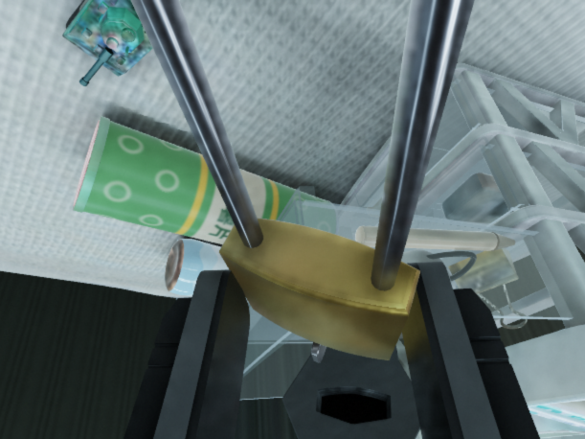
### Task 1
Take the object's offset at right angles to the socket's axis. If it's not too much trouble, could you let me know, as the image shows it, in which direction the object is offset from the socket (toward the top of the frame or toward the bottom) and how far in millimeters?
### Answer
Toward the top of the frame, 7.3 mm
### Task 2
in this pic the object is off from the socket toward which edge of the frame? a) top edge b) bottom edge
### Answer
a
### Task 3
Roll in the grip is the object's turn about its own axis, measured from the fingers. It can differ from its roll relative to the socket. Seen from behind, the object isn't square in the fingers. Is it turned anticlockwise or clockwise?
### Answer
clockwise
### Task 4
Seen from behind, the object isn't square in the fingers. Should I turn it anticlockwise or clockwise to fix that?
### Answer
anticlockwise
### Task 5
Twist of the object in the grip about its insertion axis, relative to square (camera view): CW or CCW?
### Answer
CW
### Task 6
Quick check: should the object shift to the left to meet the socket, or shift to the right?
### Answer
It should shift to the right.
